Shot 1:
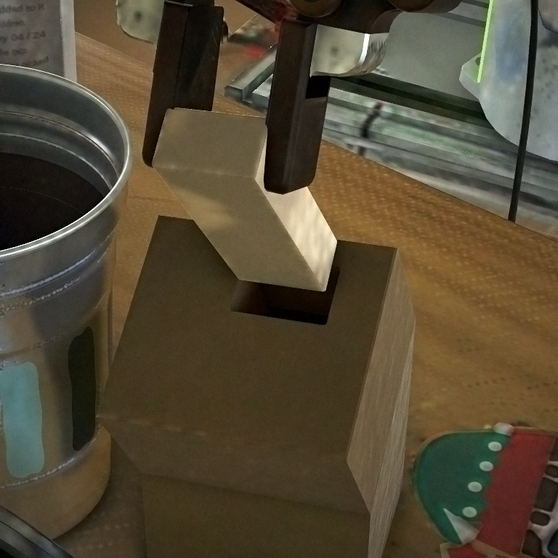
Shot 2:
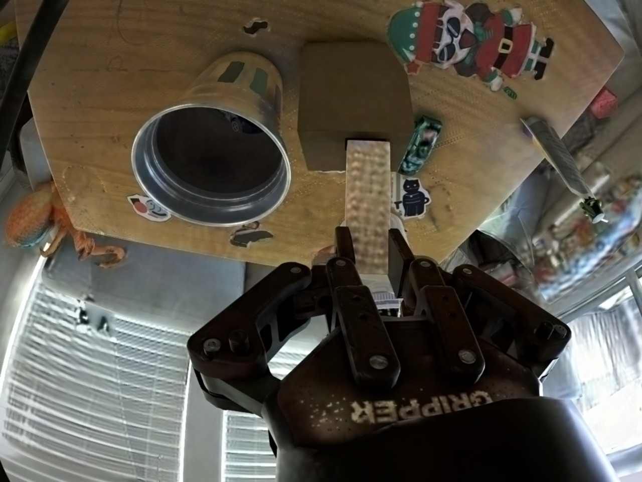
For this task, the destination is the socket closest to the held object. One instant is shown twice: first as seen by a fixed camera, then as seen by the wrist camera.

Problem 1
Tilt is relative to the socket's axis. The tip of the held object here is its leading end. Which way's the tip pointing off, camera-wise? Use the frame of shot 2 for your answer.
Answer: Toward the camera.

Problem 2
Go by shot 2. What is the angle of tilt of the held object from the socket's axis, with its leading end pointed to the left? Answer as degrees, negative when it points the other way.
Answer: -1.8

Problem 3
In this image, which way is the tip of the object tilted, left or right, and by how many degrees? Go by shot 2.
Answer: Right, 1.8 degrees

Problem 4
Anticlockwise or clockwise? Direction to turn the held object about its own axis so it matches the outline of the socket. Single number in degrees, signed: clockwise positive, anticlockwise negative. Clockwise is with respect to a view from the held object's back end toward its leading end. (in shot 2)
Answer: -0.2

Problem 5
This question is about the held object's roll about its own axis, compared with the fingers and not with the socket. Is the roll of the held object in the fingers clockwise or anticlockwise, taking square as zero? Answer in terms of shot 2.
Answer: anticlockwise

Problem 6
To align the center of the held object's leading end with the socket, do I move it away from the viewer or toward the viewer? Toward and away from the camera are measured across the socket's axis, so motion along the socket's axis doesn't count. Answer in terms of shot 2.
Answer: away

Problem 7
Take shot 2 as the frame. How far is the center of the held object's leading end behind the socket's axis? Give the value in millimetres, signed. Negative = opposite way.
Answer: -6.6
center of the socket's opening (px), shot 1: (284, 288)
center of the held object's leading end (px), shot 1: (287, 260)
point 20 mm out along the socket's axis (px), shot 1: (270, 254)
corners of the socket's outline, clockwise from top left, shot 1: (244, 253), (341, 266), (326, 325), (228, 310)
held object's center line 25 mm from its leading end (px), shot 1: (265, 225)
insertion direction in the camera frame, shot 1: [0.19, 0.44, 0.88]
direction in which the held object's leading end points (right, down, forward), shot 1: [0.23, 0.33, 0.91]
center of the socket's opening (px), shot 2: (366, 144)
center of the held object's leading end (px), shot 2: (367, 144)
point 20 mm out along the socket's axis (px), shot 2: (367, 174)
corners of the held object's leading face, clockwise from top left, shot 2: (347, 139), (389, 141), (386, 149), (346, 148)
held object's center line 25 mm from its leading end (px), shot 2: (367, 185)
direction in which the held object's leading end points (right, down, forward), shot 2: [0.03, -1.00, 0.05]
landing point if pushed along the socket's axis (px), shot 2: (367, 139)
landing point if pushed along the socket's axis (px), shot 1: (290, 266)

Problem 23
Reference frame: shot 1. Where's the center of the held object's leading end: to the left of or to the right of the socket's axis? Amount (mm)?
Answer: 3.6 mm right

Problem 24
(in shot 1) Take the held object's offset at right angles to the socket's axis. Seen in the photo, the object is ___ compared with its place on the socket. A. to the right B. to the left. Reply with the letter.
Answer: A

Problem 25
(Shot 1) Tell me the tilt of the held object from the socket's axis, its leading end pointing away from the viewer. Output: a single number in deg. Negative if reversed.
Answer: 5.0

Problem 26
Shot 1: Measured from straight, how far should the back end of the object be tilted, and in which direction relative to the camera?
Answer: 5.0°, away from the camera
